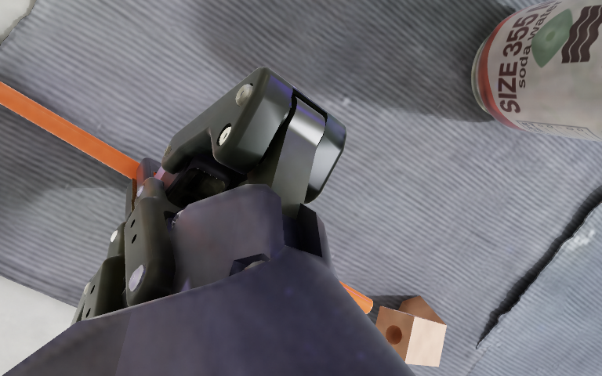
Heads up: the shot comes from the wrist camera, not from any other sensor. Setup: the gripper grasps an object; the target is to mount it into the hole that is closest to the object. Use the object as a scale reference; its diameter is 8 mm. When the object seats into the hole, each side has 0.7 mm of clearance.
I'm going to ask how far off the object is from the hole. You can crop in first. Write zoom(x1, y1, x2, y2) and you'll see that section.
zoom(330, 240, 440, 350)
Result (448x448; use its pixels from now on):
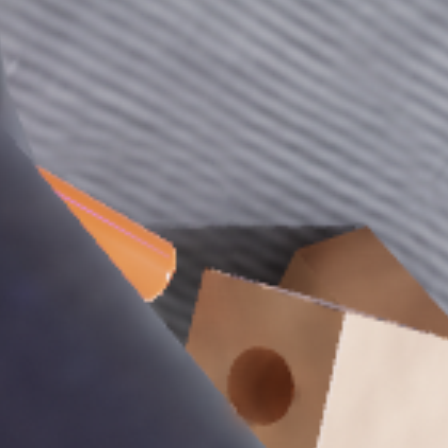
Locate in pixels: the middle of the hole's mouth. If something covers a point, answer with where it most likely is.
[260, 385]
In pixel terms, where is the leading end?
[156, 272]
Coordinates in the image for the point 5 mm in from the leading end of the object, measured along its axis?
[125, 253]
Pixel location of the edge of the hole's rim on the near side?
[293, 394]
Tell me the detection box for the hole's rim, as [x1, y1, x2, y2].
[227, 346, 294, 425]
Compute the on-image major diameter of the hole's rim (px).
79 px
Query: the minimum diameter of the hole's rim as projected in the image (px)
66 px
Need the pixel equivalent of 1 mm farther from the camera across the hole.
7.2
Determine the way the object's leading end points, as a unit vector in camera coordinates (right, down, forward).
[0.83, 0.52, 0.19]
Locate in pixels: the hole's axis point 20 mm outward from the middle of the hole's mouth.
[174, 369]
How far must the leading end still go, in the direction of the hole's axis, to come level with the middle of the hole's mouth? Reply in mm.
15.1 mm
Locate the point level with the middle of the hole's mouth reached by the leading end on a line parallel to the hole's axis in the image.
[219, 288]
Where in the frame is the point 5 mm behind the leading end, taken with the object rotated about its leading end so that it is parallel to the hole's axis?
[134, 266]
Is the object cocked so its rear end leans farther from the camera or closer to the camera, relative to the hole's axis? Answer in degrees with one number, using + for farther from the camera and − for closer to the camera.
27
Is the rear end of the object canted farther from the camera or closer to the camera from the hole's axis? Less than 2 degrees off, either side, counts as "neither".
farther
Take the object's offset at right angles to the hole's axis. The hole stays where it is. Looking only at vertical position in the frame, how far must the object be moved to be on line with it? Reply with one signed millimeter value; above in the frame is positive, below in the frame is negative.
-10.7 mm
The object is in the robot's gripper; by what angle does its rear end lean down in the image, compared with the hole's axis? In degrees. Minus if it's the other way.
-15
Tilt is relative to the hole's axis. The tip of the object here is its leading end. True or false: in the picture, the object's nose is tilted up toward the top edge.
False
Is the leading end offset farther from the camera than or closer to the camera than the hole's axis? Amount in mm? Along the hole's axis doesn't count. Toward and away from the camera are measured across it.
farther, 7.9 mm
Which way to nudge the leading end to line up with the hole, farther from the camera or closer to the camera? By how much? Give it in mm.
closer, 7.9 mm
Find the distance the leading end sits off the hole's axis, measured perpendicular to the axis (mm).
13.3 mm
